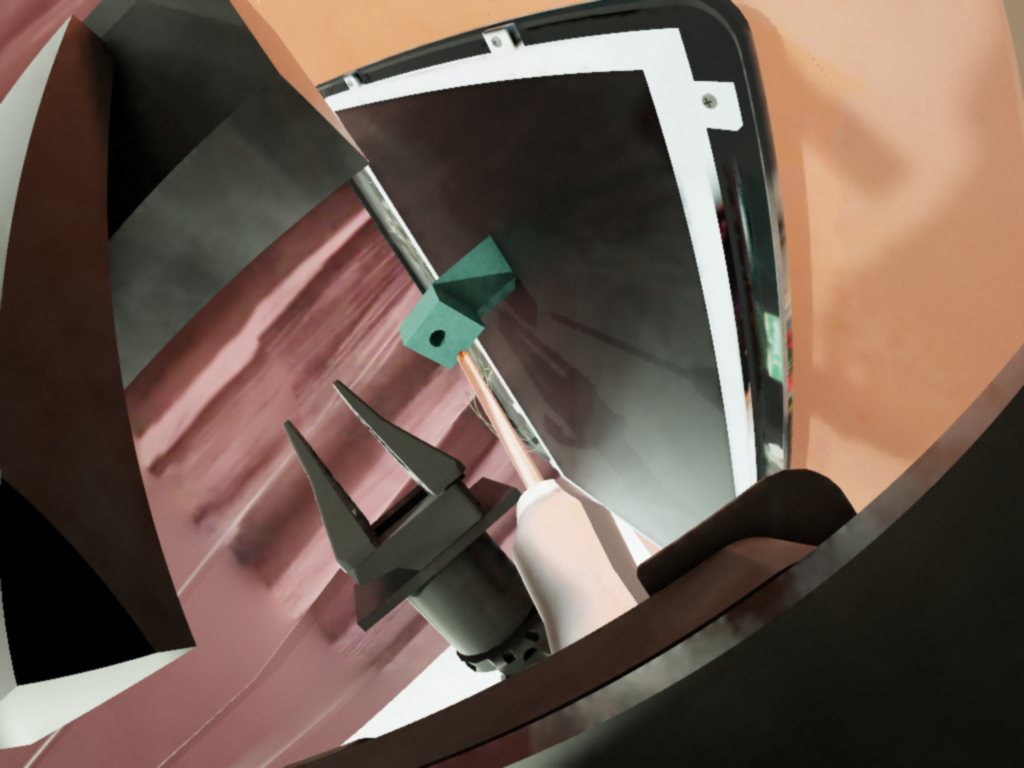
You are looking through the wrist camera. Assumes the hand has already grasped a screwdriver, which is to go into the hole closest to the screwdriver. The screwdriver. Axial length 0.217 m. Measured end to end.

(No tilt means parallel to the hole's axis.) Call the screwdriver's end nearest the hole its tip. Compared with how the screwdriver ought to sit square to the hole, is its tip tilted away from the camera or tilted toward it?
Away from the camera
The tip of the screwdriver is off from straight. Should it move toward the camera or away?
toward
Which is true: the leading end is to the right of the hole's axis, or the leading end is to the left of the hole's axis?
right
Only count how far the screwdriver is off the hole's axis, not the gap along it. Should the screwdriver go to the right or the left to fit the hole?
It should go to the left.
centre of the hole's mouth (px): [438, 338]
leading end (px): [463, 356]
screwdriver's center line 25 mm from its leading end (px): [475, 381]
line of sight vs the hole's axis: 33°
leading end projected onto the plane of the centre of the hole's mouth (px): [452, 333]
